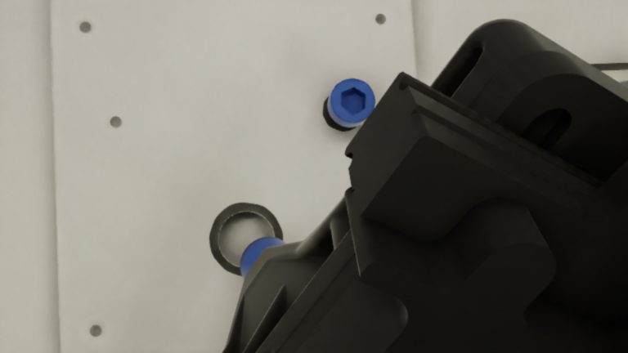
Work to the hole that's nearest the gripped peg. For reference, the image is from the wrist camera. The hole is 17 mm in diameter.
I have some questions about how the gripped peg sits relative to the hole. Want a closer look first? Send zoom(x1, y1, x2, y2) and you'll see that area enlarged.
zoom(190, 130, 390, 330)
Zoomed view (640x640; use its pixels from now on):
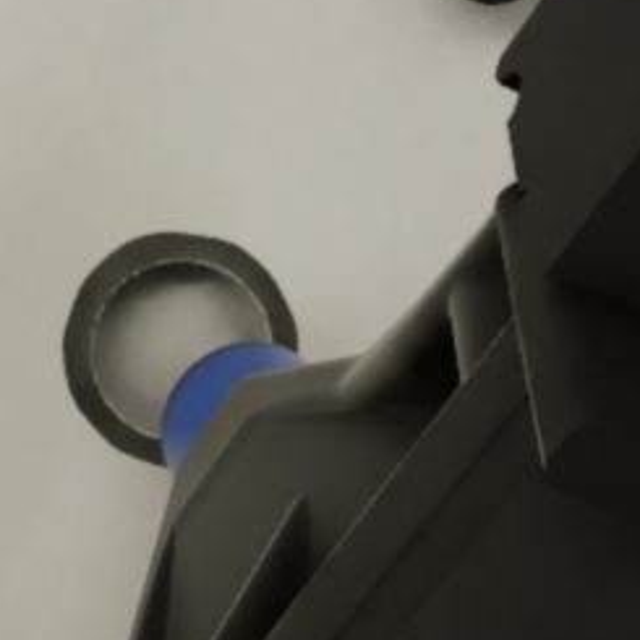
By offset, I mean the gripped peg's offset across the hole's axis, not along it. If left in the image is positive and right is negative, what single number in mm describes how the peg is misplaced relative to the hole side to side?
-6 mm
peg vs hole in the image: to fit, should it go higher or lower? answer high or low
high
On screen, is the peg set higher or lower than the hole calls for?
lower
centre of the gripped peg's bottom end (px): (246,426)
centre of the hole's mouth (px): (181,350)
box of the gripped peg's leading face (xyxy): [159, 340, 331, 511]
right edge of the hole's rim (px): (273,350)
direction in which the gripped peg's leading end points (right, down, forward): [-0.30, -0.14, 0.94]
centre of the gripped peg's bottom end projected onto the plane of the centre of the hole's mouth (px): (244,423)
